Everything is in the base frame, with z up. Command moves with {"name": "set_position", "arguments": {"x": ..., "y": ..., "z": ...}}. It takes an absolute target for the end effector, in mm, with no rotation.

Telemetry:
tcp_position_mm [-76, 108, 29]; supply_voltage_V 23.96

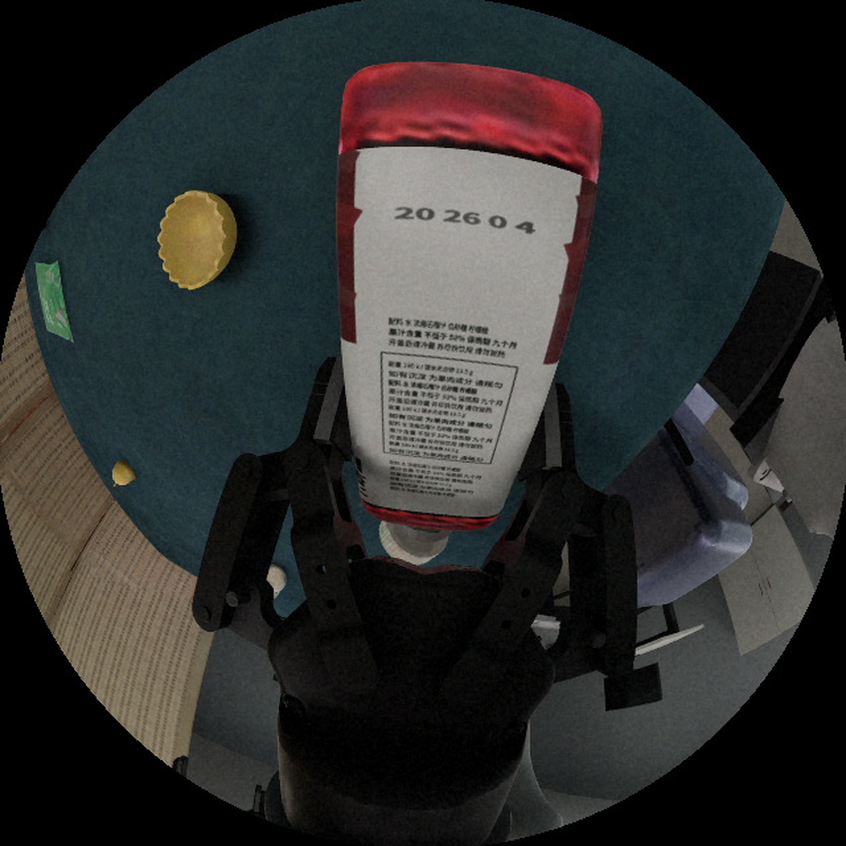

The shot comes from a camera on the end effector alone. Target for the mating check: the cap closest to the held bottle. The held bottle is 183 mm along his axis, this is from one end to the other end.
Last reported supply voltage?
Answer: 23.96 V
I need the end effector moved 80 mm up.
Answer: {"name": "set_position", "arguments": {"x": -76, "y": 108, "z": 109}}
